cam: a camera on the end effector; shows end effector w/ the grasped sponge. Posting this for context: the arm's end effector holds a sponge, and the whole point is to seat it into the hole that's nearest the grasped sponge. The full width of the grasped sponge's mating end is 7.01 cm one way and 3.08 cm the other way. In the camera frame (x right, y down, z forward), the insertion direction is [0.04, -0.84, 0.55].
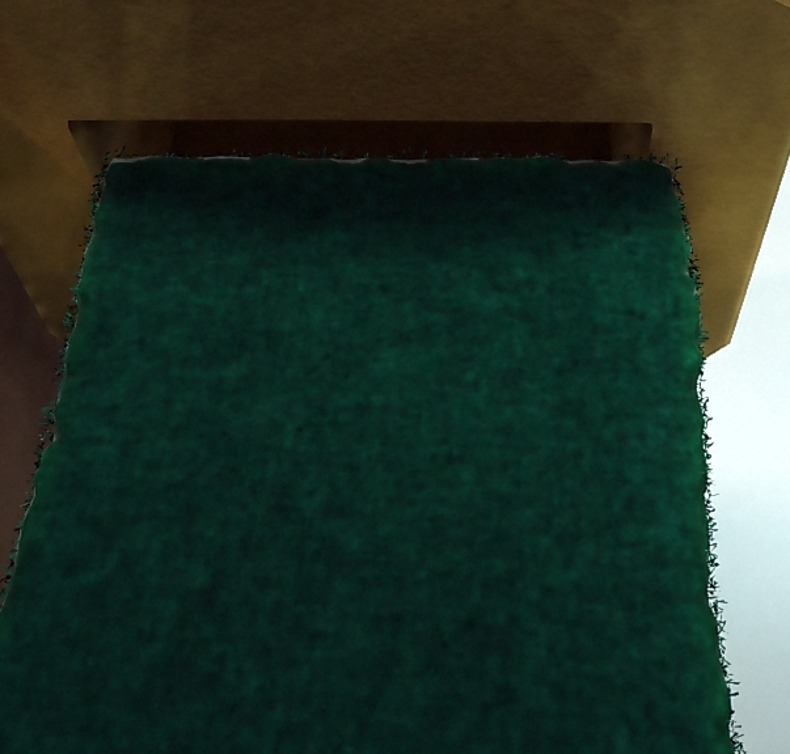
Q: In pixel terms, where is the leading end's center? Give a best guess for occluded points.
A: [394, 230]
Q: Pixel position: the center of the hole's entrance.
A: [366, 208]
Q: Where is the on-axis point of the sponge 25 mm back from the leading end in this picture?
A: [383, 385]
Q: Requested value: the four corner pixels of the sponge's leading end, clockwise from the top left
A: [103, 140], [677, 143], [644, 309], [158, 303]
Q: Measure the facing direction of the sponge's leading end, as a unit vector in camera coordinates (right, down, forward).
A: [0.03, -0.80, 0.60]
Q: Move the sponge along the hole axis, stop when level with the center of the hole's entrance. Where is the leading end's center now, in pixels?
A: [396, 209]
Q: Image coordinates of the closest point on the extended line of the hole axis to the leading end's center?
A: [364, 230]
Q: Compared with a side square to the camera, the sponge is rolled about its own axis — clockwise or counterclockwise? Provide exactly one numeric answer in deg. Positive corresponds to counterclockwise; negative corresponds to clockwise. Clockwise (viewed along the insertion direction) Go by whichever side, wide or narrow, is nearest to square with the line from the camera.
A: +6
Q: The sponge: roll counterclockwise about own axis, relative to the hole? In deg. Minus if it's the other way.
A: -1
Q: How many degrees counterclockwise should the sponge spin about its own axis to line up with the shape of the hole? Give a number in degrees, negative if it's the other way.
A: +1
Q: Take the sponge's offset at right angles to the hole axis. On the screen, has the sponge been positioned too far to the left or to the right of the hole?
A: It has been positioned too far to the right.
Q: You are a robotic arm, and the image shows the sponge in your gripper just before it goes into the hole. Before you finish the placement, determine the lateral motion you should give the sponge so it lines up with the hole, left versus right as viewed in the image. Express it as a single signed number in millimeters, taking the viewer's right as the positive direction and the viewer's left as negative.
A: -3.9 mm
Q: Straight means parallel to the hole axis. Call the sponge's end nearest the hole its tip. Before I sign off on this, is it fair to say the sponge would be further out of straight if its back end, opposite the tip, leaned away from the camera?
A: No
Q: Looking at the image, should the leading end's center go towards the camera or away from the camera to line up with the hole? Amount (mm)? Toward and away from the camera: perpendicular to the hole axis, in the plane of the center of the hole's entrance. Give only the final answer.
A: 0.5 mm away
